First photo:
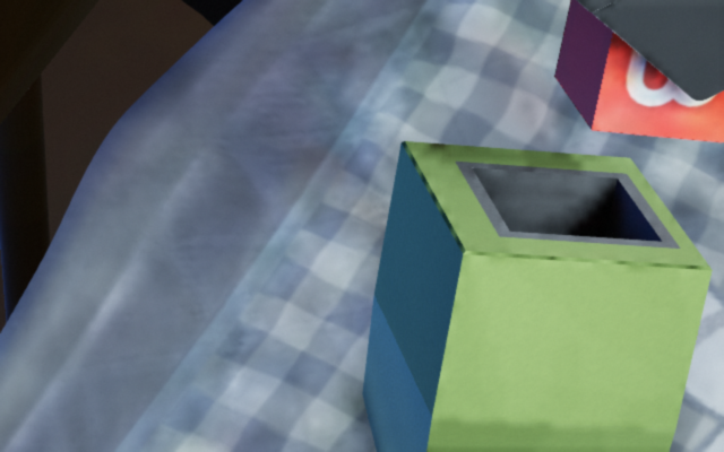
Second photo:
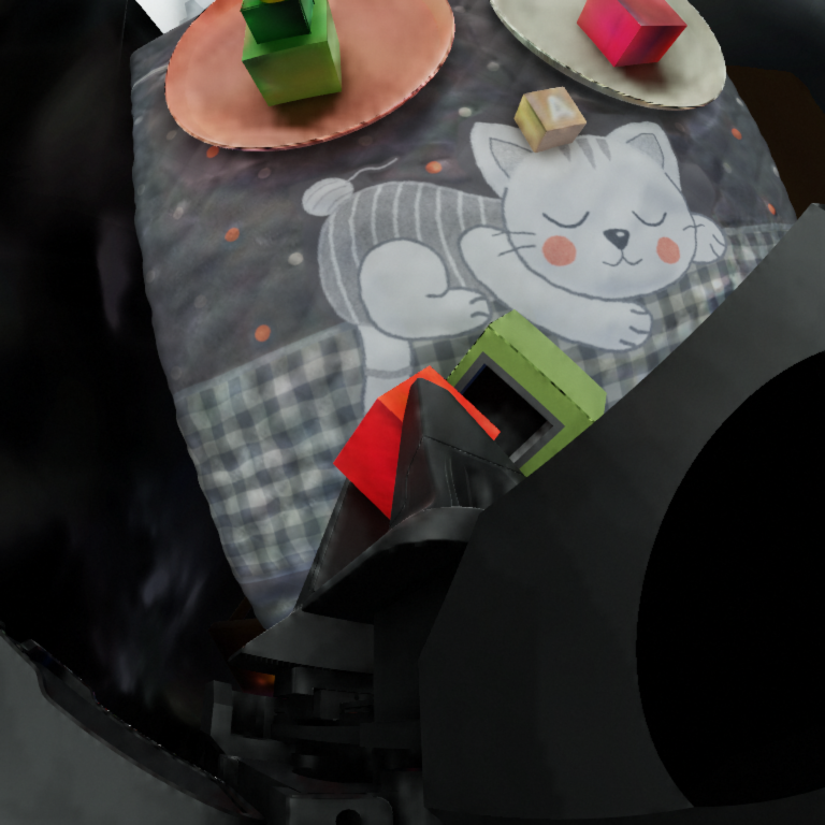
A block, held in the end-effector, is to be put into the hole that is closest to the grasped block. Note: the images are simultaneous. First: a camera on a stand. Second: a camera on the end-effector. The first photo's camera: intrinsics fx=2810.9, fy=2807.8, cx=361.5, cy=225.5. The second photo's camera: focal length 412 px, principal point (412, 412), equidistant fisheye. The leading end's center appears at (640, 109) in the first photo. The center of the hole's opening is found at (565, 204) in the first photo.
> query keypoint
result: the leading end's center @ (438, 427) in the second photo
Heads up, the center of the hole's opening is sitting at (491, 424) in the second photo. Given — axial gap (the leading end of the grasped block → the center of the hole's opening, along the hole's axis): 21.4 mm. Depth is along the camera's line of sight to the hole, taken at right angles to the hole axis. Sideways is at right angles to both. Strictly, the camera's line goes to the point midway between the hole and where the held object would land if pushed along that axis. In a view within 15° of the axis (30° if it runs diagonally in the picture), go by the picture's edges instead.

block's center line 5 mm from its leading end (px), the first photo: (645, 87)
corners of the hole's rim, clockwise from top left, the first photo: (471, 167), (617, 178), (662, 241), (510, 231)
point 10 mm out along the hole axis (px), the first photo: (574, 159)
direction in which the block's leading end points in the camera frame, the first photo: [-0.17, 0.91, 0.38]
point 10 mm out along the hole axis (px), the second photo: (482, 435)
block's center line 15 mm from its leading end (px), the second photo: (417, 447)
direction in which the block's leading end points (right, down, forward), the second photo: [0.47, -0.37, 0.80]
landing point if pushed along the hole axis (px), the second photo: (462, 404)
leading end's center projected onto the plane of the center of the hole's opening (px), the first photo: (620, 204)

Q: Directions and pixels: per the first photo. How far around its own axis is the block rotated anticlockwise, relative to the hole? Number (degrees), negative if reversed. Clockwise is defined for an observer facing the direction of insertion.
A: -1

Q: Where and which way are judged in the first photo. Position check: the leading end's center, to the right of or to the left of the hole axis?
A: right

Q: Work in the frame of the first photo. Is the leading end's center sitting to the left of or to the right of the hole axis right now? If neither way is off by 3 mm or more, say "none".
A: right

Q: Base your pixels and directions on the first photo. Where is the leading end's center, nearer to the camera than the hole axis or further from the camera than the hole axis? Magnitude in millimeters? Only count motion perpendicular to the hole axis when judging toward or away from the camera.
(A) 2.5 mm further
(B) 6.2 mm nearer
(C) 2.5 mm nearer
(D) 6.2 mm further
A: D

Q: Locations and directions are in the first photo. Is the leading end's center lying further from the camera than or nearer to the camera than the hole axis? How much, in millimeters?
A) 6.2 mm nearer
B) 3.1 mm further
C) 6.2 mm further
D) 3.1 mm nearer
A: C
